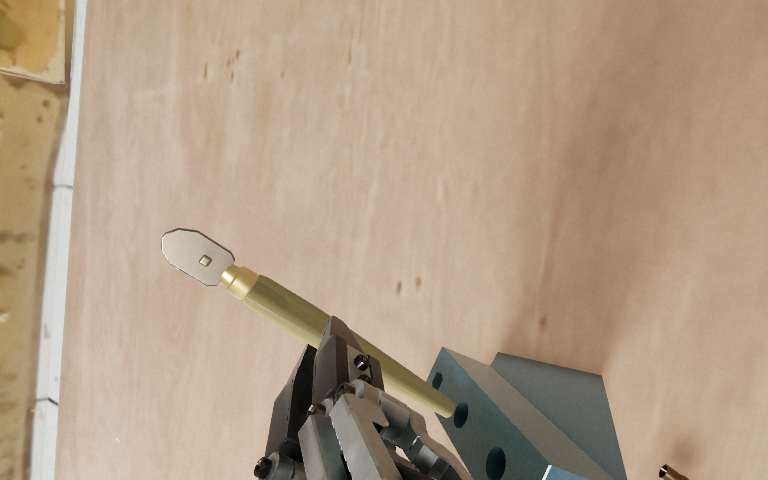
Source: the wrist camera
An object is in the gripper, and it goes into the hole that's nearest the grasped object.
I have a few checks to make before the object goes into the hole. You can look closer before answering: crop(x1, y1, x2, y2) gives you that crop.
crop(370, 370, 480, 480)
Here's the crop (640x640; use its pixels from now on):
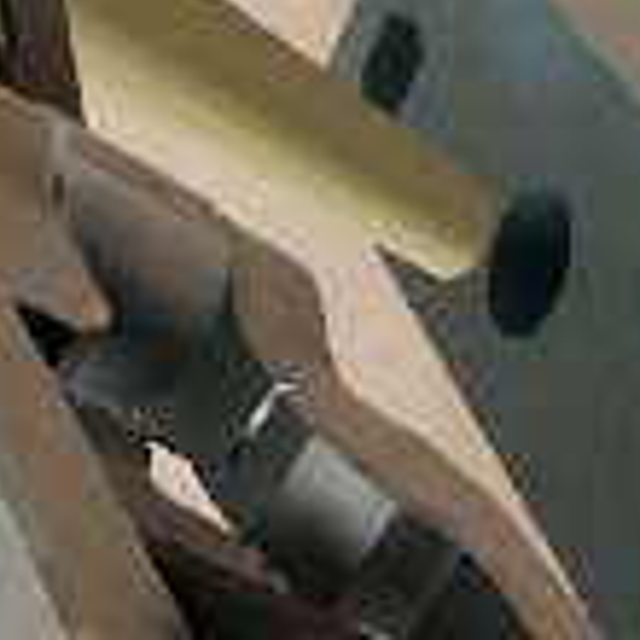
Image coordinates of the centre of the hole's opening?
[528, 259]
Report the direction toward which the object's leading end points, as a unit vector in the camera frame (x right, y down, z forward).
[0.76, 0.57, 0.31]
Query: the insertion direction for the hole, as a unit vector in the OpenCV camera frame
[0.89, 0.41, 0.19]
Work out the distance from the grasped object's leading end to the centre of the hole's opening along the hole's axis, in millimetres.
6.1 mm
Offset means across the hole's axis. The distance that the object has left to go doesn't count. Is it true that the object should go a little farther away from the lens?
No
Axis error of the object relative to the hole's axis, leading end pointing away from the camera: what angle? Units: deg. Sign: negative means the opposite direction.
11
